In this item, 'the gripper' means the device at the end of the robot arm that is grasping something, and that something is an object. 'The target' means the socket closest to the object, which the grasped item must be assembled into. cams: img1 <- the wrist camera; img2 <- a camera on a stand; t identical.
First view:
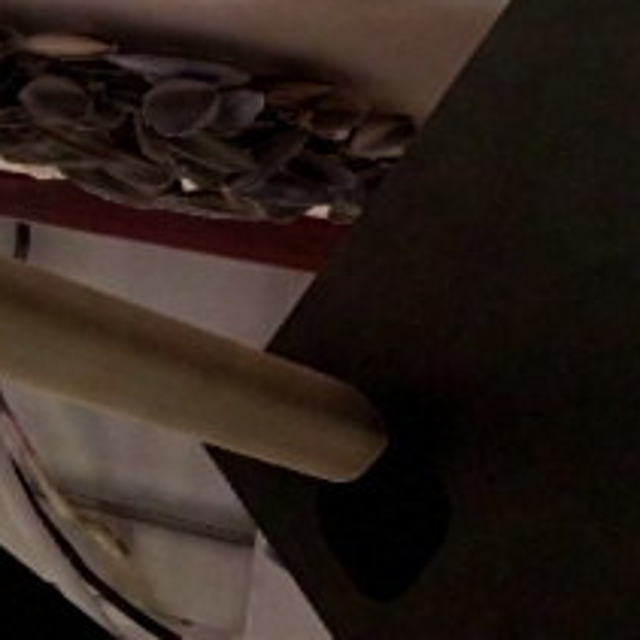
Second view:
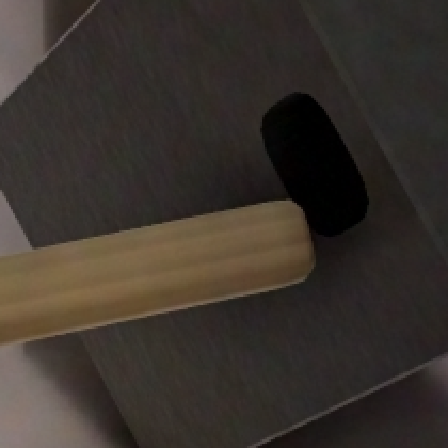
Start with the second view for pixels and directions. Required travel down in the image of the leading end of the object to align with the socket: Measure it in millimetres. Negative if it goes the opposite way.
-5.1
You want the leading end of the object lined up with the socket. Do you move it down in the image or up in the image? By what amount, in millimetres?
Up, 5.1 mm
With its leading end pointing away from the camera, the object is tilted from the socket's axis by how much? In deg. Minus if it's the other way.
-15
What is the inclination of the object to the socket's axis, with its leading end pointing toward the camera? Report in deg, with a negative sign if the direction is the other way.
15
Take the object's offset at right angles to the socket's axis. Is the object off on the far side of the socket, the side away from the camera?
Yes
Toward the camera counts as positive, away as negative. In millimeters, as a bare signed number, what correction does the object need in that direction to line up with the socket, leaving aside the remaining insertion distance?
2.6
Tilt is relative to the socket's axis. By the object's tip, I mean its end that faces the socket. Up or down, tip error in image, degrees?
Down 15°
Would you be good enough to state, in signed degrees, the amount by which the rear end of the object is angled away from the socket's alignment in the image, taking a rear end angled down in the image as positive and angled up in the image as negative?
-15°
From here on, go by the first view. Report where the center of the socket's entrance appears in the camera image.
(381, 511)
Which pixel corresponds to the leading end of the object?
(347, 434)
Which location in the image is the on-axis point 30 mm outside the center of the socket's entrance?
(101, 448)
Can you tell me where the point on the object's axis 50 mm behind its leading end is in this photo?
(69, 339)
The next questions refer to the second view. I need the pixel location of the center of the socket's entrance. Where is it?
(313, 165)
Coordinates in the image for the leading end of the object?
(307, 238)
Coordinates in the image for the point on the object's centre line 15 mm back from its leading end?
(130, 275)
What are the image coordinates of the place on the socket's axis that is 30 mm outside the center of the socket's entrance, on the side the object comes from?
(8, 321)
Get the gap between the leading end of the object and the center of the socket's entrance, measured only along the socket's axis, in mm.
2.2 mm
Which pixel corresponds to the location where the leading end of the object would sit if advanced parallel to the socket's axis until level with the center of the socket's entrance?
(327, 227)
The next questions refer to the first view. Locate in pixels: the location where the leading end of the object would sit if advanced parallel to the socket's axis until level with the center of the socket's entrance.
(367, 438)
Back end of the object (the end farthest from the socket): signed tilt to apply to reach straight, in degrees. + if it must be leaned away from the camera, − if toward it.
21°
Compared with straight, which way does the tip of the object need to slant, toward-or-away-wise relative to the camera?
Toward the camera
